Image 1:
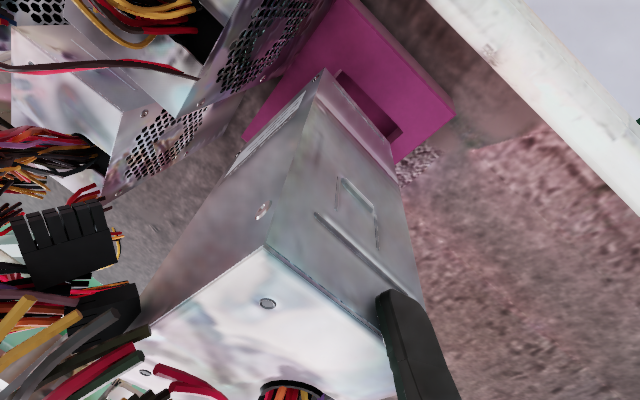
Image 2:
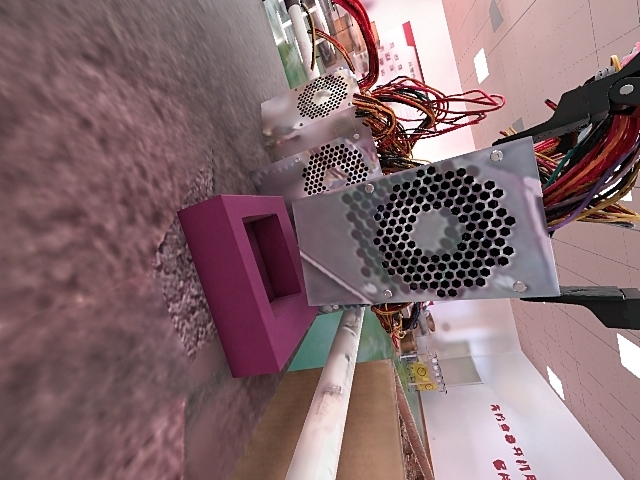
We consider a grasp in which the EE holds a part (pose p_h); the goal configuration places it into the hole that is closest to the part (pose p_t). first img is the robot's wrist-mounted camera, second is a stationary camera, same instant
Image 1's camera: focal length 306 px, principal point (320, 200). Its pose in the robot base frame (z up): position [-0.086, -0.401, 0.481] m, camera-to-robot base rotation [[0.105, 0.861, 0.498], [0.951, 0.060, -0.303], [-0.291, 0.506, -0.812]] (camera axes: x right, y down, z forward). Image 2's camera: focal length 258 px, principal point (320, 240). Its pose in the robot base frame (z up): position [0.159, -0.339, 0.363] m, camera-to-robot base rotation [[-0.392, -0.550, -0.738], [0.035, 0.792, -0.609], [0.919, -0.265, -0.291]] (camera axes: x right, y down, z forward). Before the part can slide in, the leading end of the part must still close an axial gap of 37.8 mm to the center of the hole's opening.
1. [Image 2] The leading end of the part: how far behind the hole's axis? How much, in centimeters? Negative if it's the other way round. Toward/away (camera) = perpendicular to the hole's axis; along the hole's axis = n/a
1.05
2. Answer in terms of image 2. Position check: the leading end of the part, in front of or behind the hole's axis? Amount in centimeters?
Behind, 1.05 cm
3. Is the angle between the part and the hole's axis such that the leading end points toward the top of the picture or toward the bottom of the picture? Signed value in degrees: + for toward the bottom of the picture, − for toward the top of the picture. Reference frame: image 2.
-6
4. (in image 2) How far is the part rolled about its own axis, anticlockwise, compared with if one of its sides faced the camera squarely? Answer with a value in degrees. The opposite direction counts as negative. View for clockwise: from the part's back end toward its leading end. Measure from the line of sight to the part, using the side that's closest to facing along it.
1
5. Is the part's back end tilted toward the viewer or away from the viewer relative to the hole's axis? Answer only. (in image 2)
Toward
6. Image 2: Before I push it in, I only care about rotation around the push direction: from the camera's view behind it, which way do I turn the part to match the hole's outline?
Counterclockwise
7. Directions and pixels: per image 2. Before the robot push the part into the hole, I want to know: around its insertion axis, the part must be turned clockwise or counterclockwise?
Counterclockwise
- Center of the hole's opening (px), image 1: (334, 139)
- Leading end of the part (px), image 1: (311, 146)
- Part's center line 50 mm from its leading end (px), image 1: (301, 186)
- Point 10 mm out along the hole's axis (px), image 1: (331, 144)
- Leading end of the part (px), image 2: (318, 249)
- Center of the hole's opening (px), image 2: (276, 260)
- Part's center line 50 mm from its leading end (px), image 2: (373, 240)
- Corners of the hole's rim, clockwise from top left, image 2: (241, 217), (276, 212), (302, 292), (275, 321)
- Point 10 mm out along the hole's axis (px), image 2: (286, 257)
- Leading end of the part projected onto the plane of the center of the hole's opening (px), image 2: (281, 259)
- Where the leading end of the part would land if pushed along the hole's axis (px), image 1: (326, 129)
